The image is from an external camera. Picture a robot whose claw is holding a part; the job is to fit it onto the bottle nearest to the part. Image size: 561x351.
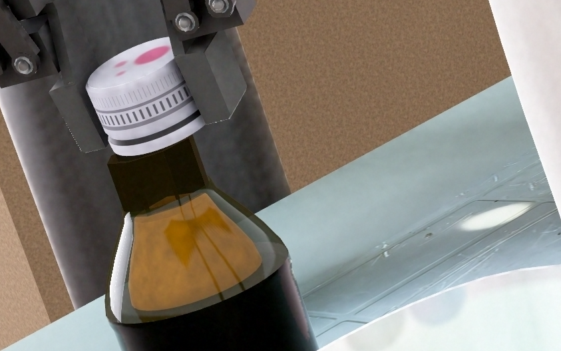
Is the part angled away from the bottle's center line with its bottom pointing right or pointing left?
Right
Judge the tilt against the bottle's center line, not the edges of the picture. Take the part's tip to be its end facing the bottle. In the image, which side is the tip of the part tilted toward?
Right
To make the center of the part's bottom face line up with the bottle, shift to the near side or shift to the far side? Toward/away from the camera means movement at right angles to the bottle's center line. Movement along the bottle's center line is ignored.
Far side
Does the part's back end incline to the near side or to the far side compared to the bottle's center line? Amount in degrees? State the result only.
Near side, 9 degrees
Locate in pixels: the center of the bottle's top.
(149, 147)
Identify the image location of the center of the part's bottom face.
(165, 126)
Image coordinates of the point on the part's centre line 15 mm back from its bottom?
(142, 74)
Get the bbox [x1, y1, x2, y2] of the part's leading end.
[112, 97, 218, 155]
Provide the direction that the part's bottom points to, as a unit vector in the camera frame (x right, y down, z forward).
[0.37, 0.86, 0.35]
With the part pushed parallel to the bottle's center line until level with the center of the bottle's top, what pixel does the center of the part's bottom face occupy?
(171, 144)
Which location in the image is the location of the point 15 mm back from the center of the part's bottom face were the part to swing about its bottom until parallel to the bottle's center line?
(145, 70)
